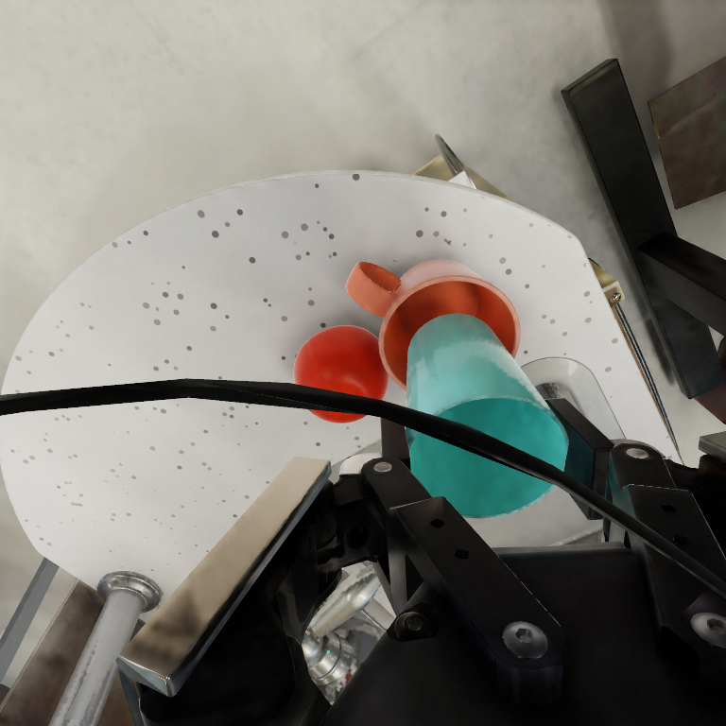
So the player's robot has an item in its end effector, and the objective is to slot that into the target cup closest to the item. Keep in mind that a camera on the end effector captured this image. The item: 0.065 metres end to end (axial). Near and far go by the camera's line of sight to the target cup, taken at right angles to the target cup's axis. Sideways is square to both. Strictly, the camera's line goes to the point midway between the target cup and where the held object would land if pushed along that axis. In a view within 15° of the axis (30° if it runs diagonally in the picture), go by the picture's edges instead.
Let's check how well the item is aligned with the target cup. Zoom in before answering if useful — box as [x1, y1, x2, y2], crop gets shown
[290, 240, 570, 520]
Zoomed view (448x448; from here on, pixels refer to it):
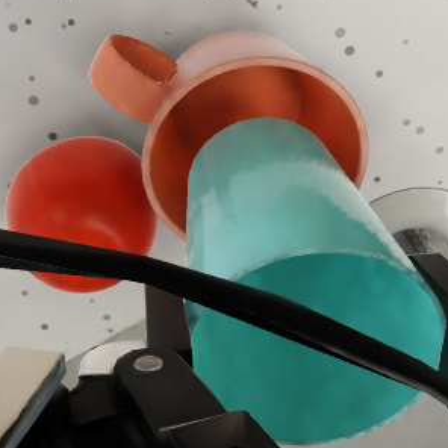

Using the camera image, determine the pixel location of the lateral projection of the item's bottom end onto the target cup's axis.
(255, 169)

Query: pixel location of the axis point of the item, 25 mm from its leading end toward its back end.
(275, 235)

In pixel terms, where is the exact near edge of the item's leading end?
(240, 119)

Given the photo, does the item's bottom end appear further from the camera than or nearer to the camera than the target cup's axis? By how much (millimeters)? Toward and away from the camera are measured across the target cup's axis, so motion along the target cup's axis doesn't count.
4 mm further

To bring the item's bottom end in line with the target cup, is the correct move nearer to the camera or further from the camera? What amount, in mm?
4 mm nearer

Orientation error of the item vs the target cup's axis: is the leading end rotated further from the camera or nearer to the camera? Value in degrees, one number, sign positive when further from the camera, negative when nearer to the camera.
-1

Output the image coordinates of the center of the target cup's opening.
(254, 165)

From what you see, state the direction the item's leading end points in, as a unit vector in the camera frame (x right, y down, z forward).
[0.01, -0.52, 0.86]

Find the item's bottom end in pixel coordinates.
(259, 180)

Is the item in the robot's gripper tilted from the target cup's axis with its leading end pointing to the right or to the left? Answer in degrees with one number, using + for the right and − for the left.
1

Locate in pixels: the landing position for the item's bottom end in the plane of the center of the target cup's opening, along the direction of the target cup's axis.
(258, 176)

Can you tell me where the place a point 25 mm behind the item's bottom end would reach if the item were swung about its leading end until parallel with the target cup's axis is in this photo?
(276, 233)

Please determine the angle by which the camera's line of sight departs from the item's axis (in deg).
31

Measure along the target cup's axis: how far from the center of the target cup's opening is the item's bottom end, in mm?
2 mm

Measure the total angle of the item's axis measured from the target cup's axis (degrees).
1
